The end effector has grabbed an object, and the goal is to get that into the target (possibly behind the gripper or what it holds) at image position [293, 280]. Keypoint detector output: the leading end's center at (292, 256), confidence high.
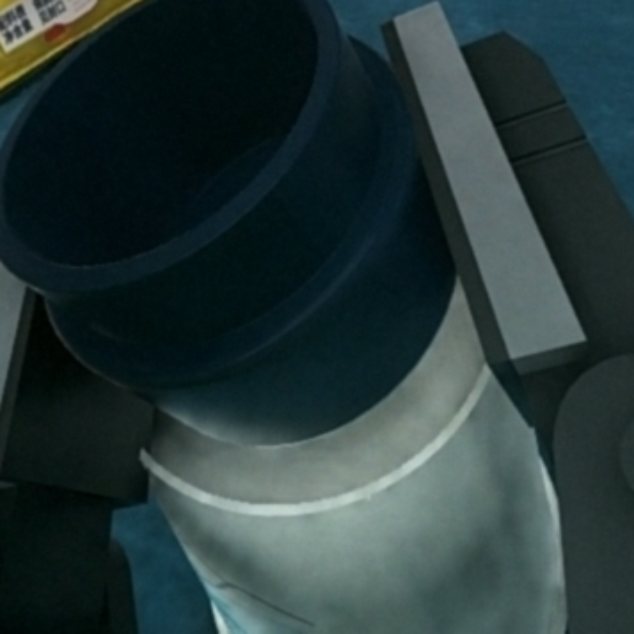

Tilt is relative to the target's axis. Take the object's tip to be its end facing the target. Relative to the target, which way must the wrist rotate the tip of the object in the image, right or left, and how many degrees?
Left, 13 degrees
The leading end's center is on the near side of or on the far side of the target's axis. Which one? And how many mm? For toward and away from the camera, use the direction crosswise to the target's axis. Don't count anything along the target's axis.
3 mm to the near side
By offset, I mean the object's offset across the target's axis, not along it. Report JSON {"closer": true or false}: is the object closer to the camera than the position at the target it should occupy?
{"closer": true}
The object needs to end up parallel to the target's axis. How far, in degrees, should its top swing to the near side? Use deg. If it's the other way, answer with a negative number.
-4
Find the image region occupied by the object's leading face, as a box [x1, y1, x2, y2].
[146, 121, 462, 449]
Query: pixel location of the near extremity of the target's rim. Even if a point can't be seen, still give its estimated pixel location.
(364, 488)
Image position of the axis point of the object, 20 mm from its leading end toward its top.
(212, 165)
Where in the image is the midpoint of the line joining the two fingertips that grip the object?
(257, 154)
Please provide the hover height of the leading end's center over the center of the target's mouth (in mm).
8
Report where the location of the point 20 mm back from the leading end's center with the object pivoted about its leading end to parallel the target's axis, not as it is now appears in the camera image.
(250, 136)
